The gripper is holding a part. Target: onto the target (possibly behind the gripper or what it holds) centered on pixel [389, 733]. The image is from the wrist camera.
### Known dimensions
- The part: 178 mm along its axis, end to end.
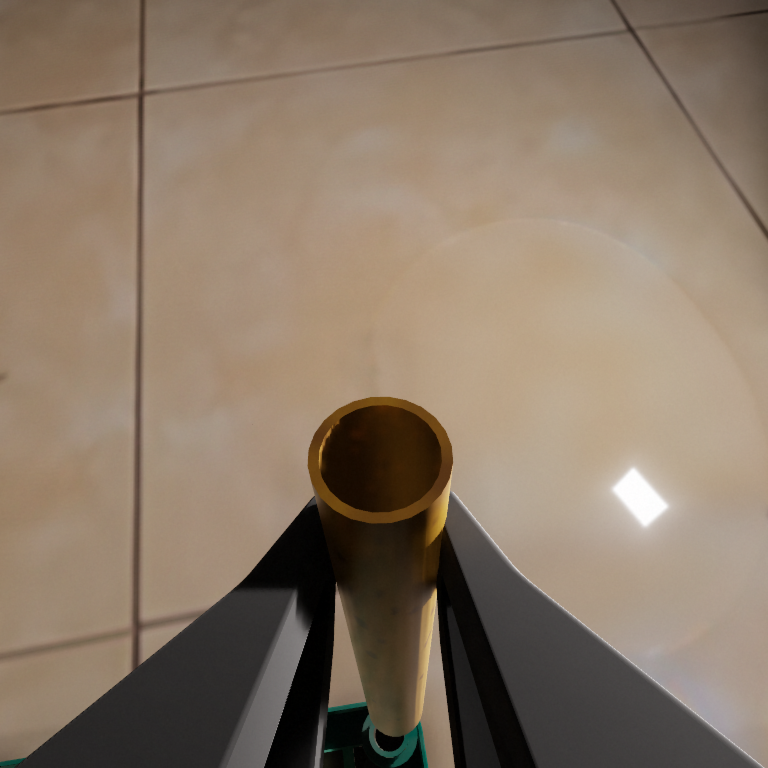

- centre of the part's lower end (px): (395, 706)
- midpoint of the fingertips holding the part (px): (384, 518)
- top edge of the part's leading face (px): (395, 676)
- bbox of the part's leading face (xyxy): [368, 676, 422, 736]
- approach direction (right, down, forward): [0.02, 0.50, 0.87]
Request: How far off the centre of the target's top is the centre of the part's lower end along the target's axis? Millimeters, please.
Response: Unclear from nearly end-on: probably 0 to 28 mm. A side view would help.
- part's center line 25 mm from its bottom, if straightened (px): (395, 701)
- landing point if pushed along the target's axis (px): (395, 709)
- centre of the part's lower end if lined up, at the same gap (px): (388, 732)
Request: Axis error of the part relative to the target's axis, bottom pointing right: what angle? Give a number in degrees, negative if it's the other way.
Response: 0
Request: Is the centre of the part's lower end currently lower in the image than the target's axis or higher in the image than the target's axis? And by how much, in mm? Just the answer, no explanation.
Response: 8 mm higher
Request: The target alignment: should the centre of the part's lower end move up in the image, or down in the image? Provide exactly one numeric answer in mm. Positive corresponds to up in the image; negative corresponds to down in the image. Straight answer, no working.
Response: -8
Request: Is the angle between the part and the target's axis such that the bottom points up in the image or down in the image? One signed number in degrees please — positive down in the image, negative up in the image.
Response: 7
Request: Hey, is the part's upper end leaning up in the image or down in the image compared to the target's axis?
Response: up
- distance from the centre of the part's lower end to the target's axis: 9 mm
